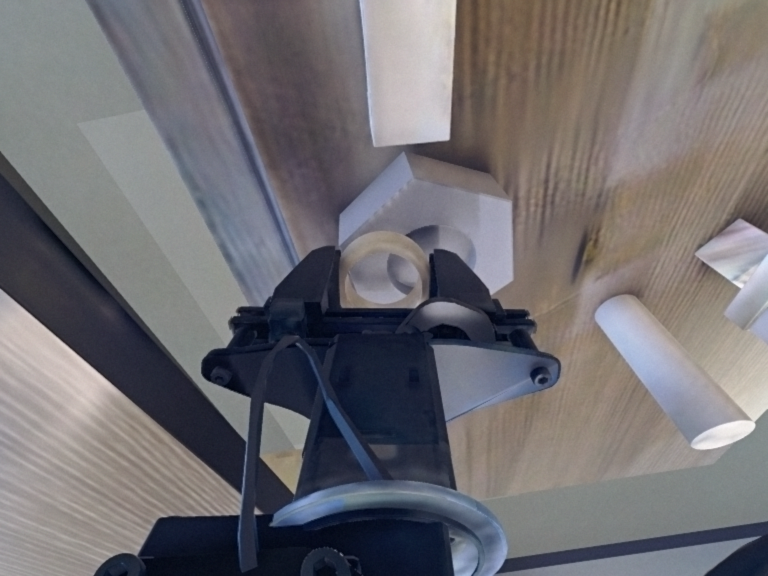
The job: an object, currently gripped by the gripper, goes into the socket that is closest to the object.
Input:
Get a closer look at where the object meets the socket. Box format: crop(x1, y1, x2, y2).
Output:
crop(250, 60, 580, 390)
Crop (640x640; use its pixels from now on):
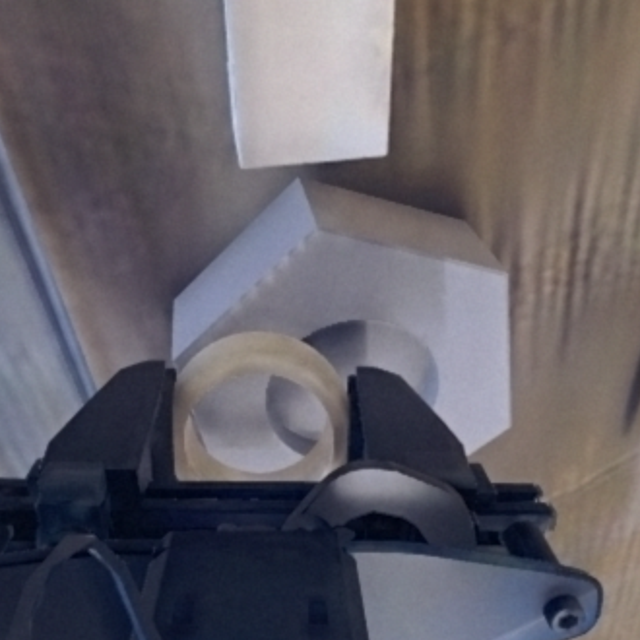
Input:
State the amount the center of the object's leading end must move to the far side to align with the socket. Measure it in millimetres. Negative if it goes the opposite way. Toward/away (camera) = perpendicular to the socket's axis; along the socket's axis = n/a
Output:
8.1
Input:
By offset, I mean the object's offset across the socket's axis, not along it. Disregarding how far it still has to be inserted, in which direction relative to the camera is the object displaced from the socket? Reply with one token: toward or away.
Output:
toward
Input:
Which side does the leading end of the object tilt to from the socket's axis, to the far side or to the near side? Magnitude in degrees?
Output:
12° to the far side
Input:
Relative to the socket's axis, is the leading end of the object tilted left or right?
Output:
right
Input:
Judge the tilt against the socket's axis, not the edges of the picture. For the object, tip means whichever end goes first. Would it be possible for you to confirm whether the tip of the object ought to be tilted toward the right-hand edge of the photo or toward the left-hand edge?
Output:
It ought to be tilted toward the left-hand edge.
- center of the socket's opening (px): (352, 397)
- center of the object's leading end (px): (258, 413)
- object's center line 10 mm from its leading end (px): (258, 432)
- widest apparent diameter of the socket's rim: 177 px
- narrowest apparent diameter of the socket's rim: 139 px
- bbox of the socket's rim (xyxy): [265, 319, 439, 463]
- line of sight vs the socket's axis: 37°
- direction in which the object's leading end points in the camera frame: [0.00, -0.47, 0.88]
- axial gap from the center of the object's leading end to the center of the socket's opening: 8.4 mm
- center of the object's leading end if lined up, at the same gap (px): (358, 417)
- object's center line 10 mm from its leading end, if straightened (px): (262, 439)
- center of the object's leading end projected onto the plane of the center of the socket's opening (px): (255, 392)
